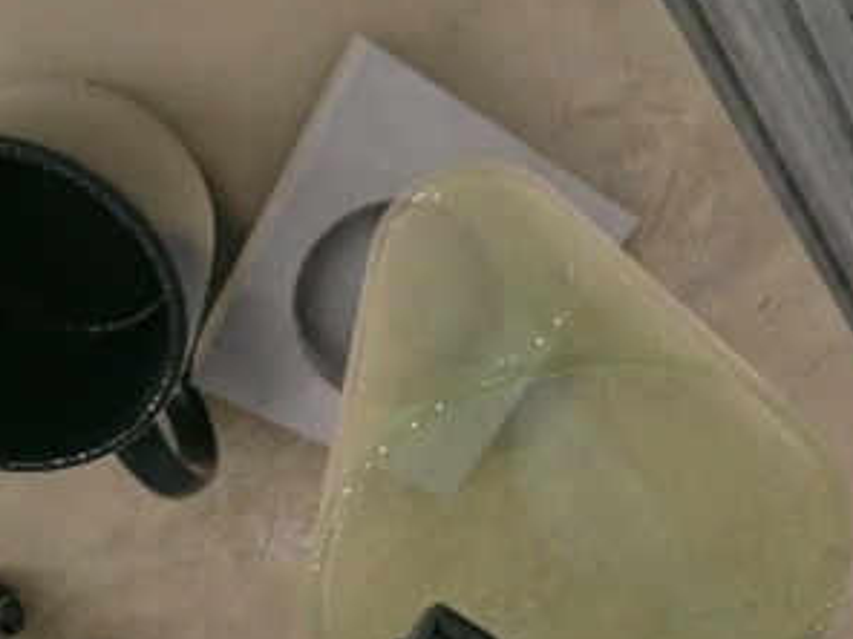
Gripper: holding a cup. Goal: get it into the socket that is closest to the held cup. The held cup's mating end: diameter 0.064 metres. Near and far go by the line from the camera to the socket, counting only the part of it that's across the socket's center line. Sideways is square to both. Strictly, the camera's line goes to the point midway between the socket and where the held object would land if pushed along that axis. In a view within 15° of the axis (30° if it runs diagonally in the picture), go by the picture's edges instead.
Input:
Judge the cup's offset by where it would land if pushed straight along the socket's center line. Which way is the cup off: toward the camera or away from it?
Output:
Toward the camera, 6 mm.
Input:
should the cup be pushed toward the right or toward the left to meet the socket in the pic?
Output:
toward the left
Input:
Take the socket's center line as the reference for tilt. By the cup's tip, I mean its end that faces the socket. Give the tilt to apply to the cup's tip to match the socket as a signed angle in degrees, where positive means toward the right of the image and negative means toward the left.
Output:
-7°
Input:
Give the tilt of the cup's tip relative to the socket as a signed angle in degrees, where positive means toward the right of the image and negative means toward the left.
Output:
+7°
